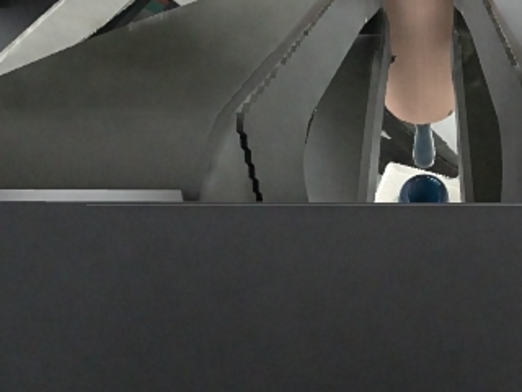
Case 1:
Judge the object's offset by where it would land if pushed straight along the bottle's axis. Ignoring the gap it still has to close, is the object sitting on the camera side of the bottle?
No

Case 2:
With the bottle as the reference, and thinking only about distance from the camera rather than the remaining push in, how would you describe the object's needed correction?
Closer to the camera
